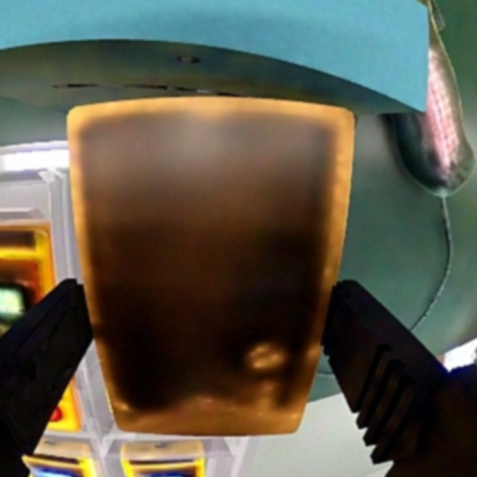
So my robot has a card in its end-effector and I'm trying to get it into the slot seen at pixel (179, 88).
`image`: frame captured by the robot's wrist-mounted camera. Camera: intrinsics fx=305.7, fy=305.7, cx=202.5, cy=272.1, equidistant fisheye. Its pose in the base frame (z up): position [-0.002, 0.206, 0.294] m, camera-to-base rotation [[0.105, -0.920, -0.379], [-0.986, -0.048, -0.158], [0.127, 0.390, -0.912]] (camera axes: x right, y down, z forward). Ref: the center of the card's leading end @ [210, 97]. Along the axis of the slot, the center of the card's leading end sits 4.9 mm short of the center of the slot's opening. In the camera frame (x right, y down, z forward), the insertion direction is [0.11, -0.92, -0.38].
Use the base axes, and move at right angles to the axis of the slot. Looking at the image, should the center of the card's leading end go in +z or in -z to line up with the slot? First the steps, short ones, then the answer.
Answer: Move right ≈ -6.5 mm, along [0.00, -1.00, 0.08]
Move away from the camera ≈ 18.7 mm, along [0.00, -0.08, -1.00]
z: -6.5 × 0.08 + 18.7 × -1.0 = -19.2 mm
Answer: -z
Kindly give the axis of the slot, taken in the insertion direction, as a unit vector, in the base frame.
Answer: [1.00, 0.00, 0.00]
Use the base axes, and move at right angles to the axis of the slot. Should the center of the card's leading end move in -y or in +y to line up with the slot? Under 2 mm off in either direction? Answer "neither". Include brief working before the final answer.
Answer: Move right ≈ -6.5 mm, along [0.00, -1.00, 0.08]
Move away from the camera ≈ 18.7 mm, along [0.00, -0.08, -1.00]
y: -6.5 × -1.0 + 18.7 × -0.08 = 5.0 mm
Answer: +y
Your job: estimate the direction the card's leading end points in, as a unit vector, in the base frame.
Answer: [0.99, 0.11, 0.00]
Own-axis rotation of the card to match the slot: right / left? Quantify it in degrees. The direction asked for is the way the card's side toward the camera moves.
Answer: right, 9 deg
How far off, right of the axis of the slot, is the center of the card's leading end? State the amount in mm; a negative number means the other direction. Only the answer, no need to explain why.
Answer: 6.5
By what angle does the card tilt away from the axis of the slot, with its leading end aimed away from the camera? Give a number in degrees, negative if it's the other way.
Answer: -1
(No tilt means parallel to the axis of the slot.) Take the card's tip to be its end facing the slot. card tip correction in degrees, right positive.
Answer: 6
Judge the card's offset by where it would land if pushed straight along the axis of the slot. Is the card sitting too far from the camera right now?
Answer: No
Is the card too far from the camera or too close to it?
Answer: Too close to the camera, by 18.7 mm.
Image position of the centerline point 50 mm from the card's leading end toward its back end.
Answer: [209, 335]
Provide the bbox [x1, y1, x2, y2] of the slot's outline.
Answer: [63, 85, 292, 107]
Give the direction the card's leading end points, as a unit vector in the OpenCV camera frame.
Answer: [0.00, -0.92, -0.39]
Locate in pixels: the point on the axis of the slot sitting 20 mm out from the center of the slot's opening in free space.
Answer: [171, 168]
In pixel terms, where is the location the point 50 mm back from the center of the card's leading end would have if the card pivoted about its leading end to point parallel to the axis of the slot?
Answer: [186, 336]
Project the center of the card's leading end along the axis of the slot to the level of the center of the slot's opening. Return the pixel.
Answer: [213, 72]
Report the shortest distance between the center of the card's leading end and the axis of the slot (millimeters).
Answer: 19.8 mm
